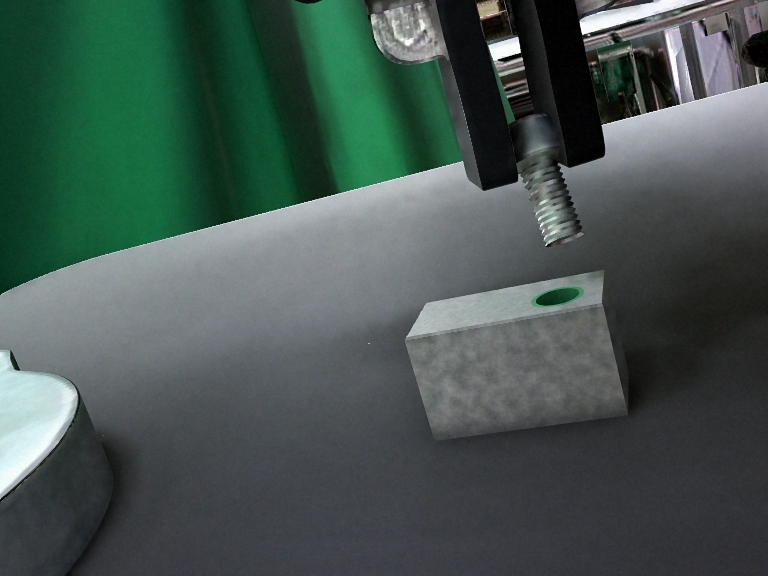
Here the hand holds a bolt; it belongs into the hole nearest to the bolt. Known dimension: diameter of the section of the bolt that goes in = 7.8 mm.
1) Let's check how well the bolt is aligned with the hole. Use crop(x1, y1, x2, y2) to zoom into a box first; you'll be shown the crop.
crop(430, 110, 690, 370)
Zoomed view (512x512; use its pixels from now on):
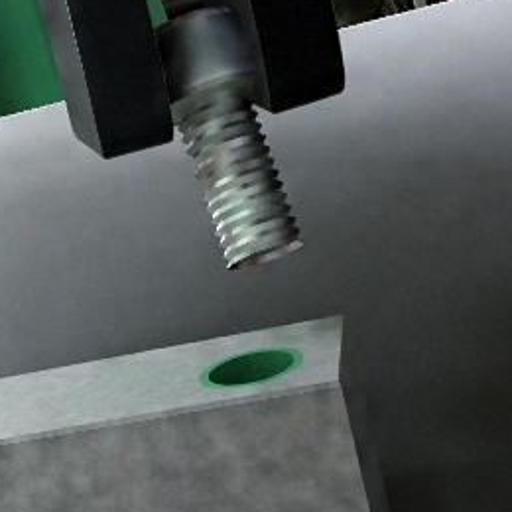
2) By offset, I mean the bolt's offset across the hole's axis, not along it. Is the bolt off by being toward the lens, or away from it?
Away from the lens, 3.5 mm.
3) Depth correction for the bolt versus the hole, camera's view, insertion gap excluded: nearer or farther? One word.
nearer
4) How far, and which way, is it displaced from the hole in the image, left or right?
3.9 mm right
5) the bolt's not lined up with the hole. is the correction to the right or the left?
to the left
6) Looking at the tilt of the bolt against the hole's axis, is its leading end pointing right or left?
right
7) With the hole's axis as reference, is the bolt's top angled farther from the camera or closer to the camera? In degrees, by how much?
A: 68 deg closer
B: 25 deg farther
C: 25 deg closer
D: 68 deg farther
B
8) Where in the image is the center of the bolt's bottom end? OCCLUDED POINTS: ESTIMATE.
(266, 255)
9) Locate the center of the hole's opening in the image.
(251, 367)
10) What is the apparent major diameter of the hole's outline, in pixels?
89
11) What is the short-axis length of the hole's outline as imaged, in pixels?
29
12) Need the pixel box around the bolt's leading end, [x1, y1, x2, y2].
[227, 240, 305, 270]
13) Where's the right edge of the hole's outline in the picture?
(294, 357)
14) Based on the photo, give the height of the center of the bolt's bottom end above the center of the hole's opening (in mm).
9.8
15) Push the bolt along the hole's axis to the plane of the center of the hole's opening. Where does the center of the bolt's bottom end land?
(287, 347)
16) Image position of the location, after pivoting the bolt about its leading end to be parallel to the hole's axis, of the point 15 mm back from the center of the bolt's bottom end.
(231, 108)
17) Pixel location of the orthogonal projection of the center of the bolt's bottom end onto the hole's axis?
(228, 274)
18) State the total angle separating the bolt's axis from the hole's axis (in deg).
25
